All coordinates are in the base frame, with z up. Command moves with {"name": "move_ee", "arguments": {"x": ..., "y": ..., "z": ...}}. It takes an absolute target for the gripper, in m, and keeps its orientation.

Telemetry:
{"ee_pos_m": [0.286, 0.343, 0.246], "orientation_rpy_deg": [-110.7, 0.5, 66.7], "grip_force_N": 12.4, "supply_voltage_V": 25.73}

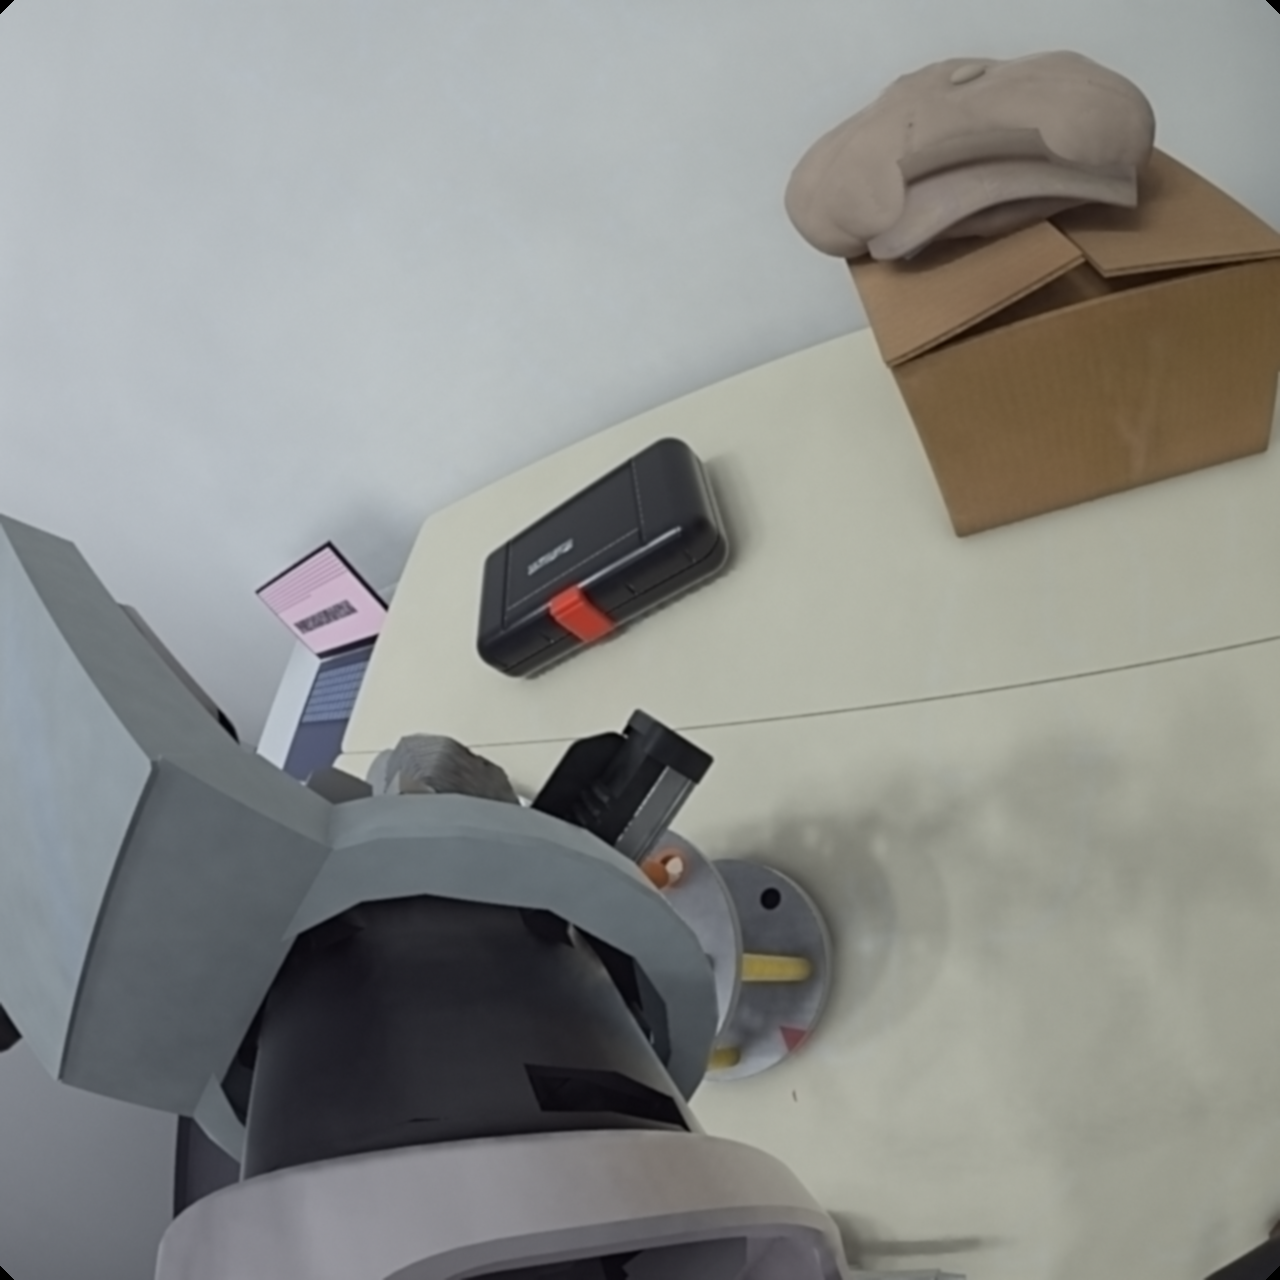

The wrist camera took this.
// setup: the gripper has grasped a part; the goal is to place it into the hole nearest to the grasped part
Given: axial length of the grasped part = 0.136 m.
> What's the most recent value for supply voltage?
25.73 V
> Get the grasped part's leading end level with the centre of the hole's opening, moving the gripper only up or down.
{"name": "move_ee", "arguments": {"x": 0.286, "y": 0.343, "z": 0.240}}
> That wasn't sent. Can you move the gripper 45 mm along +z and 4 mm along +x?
{"name": "move_ee", "arguments": {"x": 0.290, "y": 0.343, "z": 0.291}}
